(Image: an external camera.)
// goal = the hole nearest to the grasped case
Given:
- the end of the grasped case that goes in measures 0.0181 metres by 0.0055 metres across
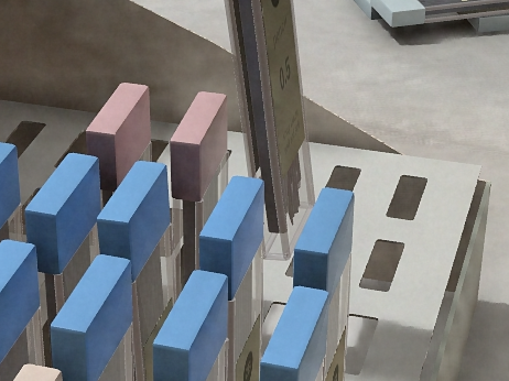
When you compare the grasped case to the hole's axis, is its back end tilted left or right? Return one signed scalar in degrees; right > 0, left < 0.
-7.2
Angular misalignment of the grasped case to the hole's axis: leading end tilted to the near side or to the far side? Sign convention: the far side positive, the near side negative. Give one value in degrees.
-1.0
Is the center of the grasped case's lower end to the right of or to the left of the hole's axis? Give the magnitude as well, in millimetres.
Right, 1.7 mm
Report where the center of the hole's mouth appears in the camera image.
[275, 330]
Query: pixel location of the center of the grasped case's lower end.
[288, 232]
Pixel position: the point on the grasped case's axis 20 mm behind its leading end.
[275, 126]
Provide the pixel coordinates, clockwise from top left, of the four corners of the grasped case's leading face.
[286, 205], [317, 206], [290, 262], [257, 260]
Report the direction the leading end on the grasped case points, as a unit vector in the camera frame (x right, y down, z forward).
[0.10, 0.82, 0.56]
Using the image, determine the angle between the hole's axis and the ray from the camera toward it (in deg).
54.2°
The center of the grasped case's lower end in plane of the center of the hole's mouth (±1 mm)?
No
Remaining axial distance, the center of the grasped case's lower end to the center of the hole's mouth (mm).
20.4 mm
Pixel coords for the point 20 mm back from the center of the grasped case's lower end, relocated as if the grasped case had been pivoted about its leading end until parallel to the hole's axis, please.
[291, 127]
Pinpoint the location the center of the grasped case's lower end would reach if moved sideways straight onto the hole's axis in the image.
[277, 232]
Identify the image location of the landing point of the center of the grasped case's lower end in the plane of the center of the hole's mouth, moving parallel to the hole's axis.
[285, 331]
